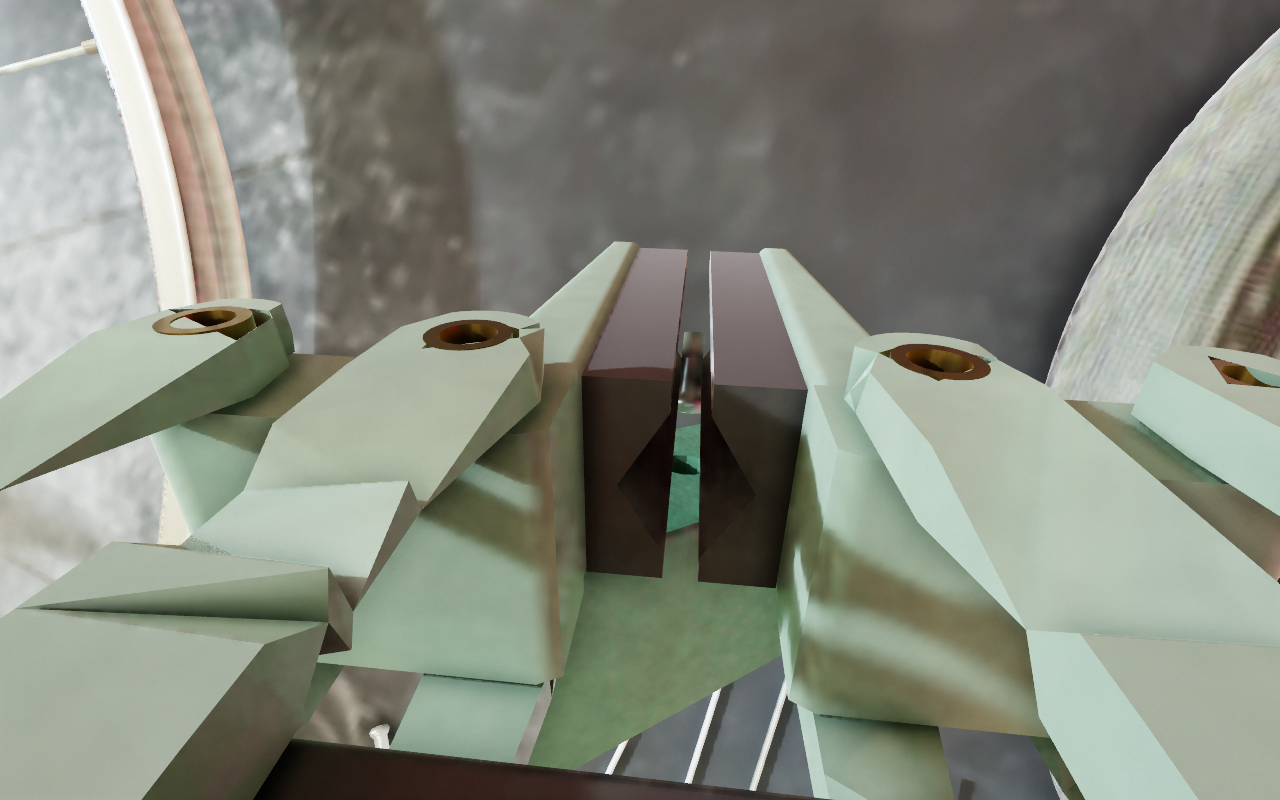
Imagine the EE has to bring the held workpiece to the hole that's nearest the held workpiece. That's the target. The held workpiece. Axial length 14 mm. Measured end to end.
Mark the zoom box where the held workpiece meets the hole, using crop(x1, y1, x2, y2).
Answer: crop(580, 320, 800, 540)
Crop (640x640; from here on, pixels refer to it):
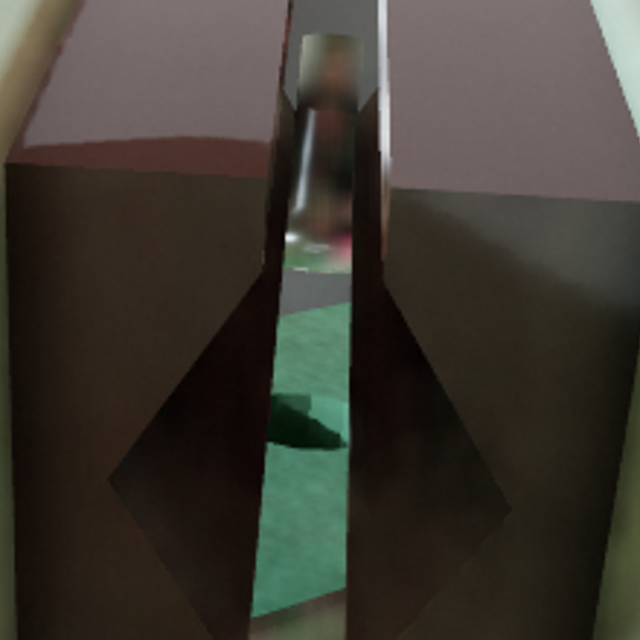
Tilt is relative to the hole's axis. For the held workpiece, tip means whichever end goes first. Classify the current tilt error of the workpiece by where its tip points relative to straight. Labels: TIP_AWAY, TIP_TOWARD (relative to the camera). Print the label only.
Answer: TIP_TOWARD
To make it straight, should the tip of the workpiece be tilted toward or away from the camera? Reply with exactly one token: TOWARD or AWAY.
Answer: AWAY
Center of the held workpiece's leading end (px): (314, 270)
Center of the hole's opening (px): (305, 420)
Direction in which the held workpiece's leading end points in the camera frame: [-0.09, 0.99, -0.07]
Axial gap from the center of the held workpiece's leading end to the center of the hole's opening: 9 mm
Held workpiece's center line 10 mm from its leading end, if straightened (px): (329, 101)
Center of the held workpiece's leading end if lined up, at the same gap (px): (318, 271)
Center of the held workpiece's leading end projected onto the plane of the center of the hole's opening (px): (300, 420)
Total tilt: 21 deg
